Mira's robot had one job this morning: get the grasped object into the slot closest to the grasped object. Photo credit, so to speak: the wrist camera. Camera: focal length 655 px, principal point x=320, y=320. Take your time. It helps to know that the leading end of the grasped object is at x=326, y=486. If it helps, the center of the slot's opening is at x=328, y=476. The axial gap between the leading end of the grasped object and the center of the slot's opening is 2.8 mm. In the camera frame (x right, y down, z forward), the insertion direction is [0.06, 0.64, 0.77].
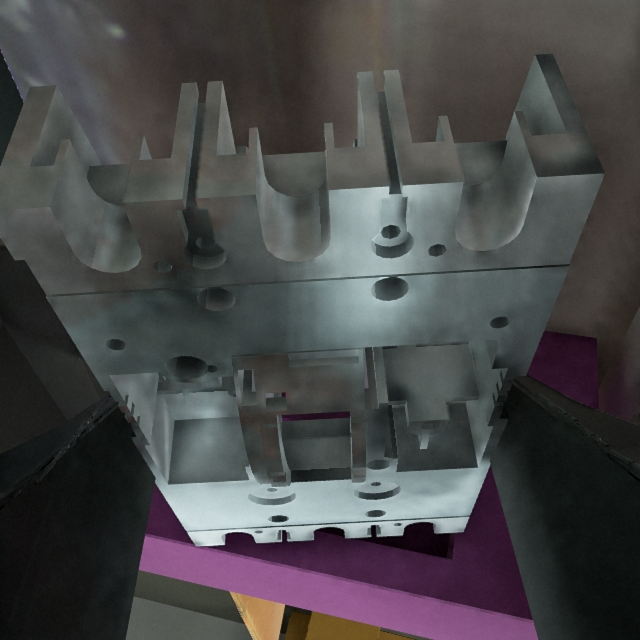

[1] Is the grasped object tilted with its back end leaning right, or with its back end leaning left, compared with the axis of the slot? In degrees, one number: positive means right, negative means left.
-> 0
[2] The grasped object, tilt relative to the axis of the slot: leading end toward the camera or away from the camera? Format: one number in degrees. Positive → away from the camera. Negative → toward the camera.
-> 4
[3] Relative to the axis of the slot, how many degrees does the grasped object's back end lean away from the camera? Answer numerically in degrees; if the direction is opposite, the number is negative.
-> -4
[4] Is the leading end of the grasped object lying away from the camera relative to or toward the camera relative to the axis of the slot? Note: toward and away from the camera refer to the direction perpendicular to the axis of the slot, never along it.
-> toward
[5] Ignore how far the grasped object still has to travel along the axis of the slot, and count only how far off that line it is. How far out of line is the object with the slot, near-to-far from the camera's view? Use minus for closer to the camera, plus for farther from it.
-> -4.5 mm
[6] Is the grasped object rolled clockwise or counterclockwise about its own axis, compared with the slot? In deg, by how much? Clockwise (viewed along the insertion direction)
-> counterclockwise, 16 degrees
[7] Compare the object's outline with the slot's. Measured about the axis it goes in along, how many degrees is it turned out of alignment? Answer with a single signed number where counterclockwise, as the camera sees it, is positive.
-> +16 degrees
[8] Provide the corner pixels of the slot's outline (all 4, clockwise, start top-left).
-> x=225, y=407, x=464, y=449, x=452, y=559, x=188, y=503
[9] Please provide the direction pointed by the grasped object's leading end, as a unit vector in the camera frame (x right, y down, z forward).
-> [0.05, 0.59, 0.81]
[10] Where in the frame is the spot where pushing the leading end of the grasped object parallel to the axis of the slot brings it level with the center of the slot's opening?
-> x=327, y=490
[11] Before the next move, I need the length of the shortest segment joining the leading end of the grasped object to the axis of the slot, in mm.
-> 4.6 mm
